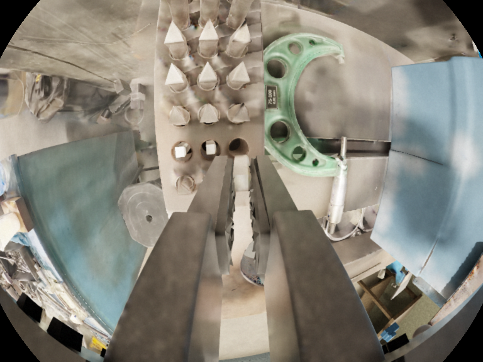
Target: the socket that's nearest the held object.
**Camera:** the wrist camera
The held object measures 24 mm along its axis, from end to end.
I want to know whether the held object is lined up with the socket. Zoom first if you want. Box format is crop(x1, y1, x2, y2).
crop(180, 110, 280, 210)
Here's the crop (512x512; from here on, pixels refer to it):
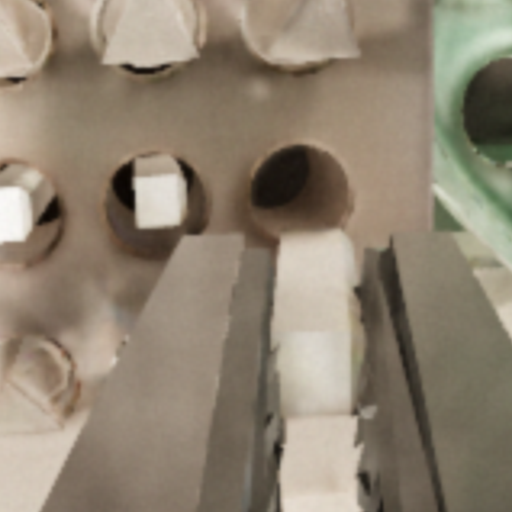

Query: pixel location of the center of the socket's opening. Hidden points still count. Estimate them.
[300, 194]

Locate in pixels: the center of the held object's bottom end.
[317, 261]

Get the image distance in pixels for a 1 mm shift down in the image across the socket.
8.5

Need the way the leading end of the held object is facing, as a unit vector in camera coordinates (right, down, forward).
[0.00, -0.41, 0.91]

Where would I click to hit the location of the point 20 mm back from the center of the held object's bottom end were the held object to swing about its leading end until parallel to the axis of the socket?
[372, 320]

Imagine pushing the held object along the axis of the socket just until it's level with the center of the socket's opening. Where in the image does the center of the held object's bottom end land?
[270, 210]

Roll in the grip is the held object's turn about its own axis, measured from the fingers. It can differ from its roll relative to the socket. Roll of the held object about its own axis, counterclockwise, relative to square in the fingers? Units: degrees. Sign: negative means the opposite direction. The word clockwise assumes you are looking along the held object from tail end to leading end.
0

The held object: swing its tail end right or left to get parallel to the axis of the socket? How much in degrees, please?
Right, 10°

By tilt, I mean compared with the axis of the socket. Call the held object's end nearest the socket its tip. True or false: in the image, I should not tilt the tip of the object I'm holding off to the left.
False

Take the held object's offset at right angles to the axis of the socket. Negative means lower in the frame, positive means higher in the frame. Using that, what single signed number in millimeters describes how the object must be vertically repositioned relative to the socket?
+2 mm

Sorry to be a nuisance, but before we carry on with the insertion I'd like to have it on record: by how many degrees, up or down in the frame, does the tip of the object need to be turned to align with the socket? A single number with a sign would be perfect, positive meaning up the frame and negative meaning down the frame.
-6°

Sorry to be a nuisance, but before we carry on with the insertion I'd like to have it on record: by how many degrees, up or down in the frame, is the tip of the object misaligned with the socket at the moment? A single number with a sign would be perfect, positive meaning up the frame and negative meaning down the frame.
+6°
